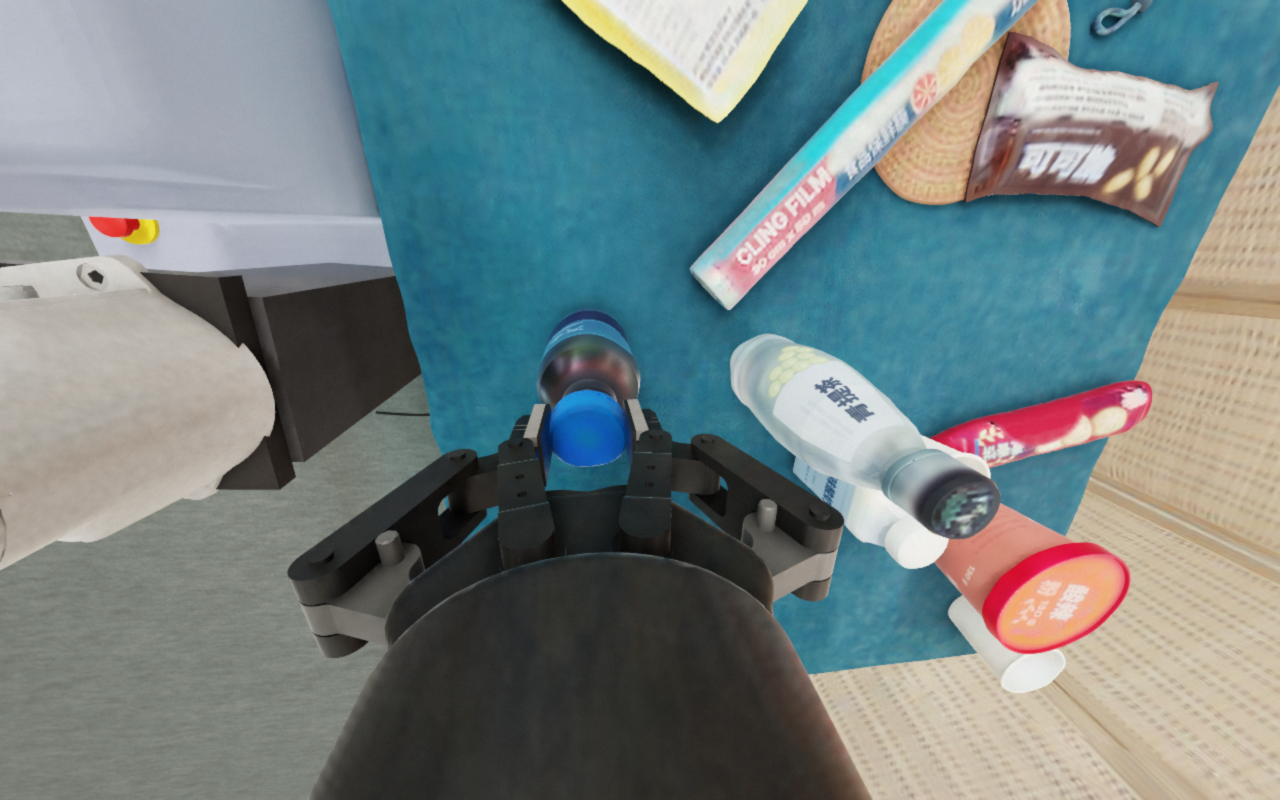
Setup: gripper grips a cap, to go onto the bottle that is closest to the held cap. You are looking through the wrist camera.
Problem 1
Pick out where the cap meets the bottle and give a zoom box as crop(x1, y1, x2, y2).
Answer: crop(530, 350, 650, 470)
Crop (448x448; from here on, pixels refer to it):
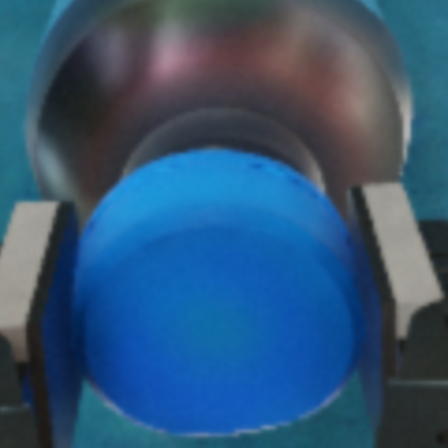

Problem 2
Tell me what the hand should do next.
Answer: Tilt the cap's back end 6.6° towards the camera, pivoting on its leading end. Shift the cap 2 mm away from the camera. Then slide it straight on.

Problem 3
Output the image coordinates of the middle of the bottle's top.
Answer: (220, 239)

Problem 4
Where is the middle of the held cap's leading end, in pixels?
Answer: (217, 272)

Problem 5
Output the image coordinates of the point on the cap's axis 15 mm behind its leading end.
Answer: (217, 340)

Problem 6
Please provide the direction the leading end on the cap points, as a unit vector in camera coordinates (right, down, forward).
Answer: [-0.11, -0.47, 0.88]

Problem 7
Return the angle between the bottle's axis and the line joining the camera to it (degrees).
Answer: 23.5°

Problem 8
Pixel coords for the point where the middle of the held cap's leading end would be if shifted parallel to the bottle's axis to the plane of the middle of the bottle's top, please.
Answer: (218, 226)

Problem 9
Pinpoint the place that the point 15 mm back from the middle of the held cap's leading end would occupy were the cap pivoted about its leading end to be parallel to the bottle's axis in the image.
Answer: (215, 327)

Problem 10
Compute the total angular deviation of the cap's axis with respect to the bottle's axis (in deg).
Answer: 6.6°
